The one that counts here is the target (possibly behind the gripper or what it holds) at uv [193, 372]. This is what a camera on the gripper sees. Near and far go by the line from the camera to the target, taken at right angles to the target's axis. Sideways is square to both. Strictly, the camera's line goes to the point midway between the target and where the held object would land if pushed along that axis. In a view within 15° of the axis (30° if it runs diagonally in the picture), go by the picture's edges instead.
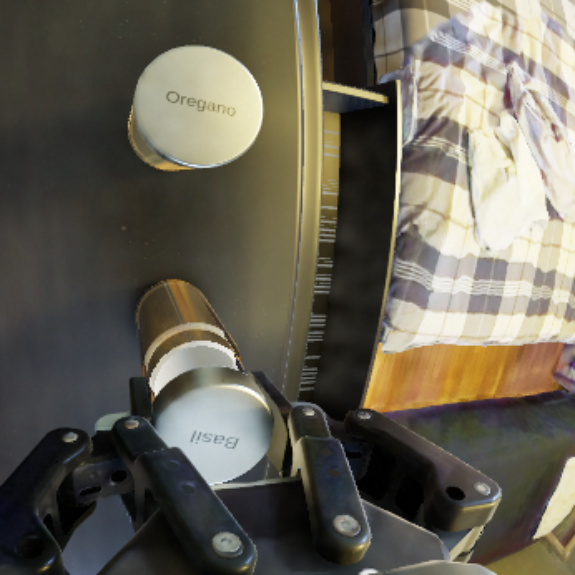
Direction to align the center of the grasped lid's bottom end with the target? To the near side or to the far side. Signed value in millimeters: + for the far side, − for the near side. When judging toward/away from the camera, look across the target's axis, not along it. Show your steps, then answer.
Leading end at [207, 417], target at [193, 372]
Gap along the axis ≈ 28.9 mm
Pushed straight on, it lands at [194, 380]
Its miss has a component of 8.0 px to the far side
Scale that way ≈ 2.03 px/mm
Offset = 8.0 / 2.03 = 3.9 mm
Answer: -3.9

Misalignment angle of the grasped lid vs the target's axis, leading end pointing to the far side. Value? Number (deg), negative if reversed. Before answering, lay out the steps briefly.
If it were straight, the grasped lid would be seen about 35° from end-on
It's seen about 37° from end-on
Its tail end leans 37 - 35 = 2° to the far side, so its leading end points to the near side
Answer: -2

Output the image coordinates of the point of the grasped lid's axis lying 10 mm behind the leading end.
[212, 433]

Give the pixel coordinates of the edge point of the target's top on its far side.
[206, 411]

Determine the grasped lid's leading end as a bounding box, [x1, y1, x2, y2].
[148, 364, 264, 462]

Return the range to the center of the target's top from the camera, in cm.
17.7 cm
